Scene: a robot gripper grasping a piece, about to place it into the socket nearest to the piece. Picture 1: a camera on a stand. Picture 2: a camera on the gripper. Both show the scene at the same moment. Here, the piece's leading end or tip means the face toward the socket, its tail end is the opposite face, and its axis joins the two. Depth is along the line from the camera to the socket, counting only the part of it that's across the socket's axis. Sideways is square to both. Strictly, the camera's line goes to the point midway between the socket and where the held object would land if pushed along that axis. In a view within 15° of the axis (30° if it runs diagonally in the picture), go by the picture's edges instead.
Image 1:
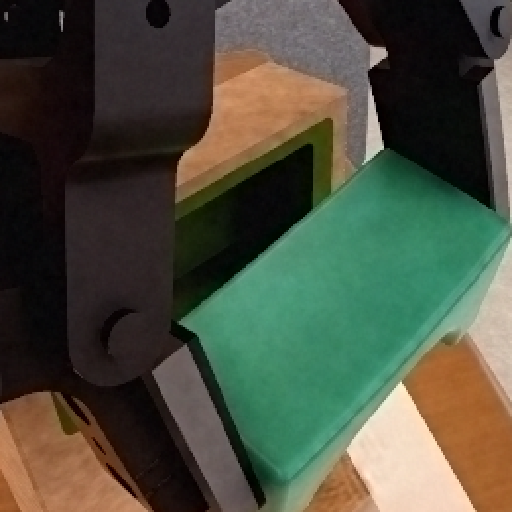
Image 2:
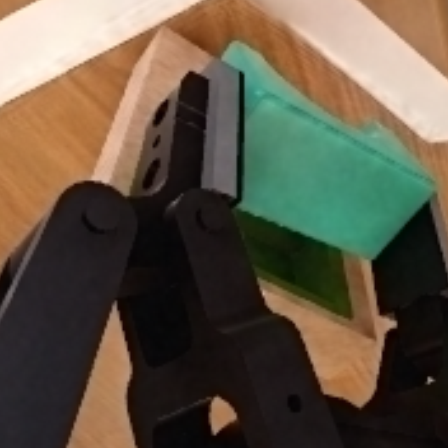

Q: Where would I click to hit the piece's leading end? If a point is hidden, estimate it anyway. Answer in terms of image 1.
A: [273, 287]
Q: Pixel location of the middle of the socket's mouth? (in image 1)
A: [208, 271]
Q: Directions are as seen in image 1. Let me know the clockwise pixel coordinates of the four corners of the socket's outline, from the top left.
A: [58, 287], [313, 139], [310, 260], [90, 411]
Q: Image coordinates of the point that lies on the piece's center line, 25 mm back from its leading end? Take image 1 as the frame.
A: [384, 372]
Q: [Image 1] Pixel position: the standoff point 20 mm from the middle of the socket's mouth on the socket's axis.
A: [286, 322]
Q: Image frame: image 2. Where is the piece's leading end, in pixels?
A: [275, 196]
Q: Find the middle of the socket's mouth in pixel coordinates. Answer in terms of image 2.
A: [250, 223]
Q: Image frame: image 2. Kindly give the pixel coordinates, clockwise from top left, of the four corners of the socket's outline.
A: [166, 142], [324, 228], [336, 305], [149, 216]
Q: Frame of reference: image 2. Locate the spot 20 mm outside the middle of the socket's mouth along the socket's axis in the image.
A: [293, 180]
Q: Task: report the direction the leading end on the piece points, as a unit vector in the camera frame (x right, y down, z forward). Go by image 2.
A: [-0.57, 0.76, 0.30]
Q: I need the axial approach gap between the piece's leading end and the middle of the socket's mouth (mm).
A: 15 mm
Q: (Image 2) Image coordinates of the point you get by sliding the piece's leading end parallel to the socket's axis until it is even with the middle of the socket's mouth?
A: [243, 228]
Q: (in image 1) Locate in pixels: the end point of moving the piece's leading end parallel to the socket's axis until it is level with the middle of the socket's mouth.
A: [216, 252]
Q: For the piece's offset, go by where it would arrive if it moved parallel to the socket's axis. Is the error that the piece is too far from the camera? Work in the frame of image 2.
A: No
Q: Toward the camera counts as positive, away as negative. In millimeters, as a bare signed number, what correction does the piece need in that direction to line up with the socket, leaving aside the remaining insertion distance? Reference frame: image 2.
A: -4
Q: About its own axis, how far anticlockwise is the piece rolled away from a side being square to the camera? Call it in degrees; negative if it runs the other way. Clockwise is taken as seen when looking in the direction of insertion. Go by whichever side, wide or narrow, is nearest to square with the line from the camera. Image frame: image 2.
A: 35
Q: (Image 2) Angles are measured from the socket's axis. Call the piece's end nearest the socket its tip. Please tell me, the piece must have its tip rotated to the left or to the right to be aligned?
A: To the left.
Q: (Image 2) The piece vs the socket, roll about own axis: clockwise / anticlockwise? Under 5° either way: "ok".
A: anticlockwise
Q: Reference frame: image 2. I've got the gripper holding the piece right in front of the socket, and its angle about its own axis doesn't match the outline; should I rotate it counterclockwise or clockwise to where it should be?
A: Rotate it 9° clockwise.
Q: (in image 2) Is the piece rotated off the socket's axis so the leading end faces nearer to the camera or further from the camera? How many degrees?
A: nearer, 8°
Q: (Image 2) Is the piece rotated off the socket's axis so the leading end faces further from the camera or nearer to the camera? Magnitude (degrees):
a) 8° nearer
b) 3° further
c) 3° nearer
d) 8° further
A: a
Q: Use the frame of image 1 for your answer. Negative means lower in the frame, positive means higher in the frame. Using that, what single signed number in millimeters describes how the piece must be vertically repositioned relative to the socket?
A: -4 mm
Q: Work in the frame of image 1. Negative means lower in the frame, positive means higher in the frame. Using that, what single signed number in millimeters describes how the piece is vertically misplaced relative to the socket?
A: +4 mm
